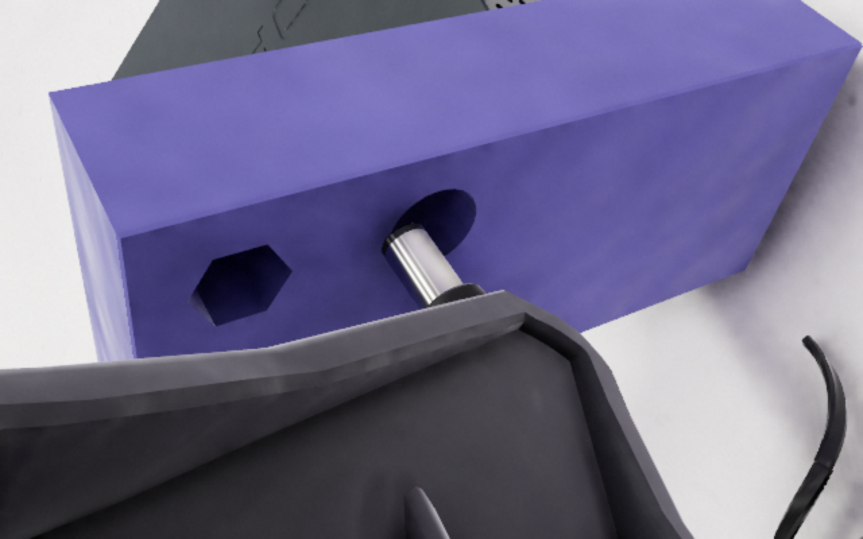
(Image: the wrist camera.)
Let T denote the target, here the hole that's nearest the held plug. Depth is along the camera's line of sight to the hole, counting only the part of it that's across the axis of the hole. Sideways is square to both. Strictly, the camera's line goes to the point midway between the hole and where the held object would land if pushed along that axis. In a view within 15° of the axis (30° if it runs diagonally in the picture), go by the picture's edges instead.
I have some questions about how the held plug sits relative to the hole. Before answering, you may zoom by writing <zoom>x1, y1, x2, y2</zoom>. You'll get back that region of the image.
<zoom>260, 50, 590, 380</zoom>
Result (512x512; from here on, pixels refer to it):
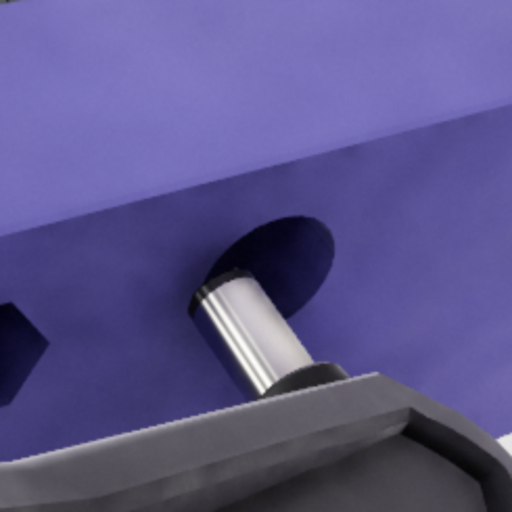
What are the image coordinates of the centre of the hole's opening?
(267, 278)
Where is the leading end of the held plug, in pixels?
(217, 291)
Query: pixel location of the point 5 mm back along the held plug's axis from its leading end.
(253, 343)
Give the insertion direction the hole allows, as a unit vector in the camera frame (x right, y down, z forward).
[-0.49, -0.66, 0.56]
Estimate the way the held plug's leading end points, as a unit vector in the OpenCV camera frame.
[-0.52, -0.75, 0.42]
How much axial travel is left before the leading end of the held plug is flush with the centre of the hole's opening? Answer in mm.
1.6 mm
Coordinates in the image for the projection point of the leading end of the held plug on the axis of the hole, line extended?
(277, 291)
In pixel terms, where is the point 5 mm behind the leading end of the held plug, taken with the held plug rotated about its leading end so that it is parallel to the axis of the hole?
(251, 337)
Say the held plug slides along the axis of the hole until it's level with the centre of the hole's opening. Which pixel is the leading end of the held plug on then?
(207, 278)
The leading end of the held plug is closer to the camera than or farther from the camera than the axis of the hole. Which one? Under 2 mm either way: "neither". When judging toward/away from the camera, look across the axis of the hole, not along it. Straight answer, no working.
closer
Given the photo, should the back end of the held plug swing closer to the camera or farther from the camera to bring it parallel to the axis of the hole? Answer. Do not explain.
closer
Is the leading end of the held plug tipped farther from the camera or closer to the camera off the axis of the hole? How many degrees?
closer, 10 deg
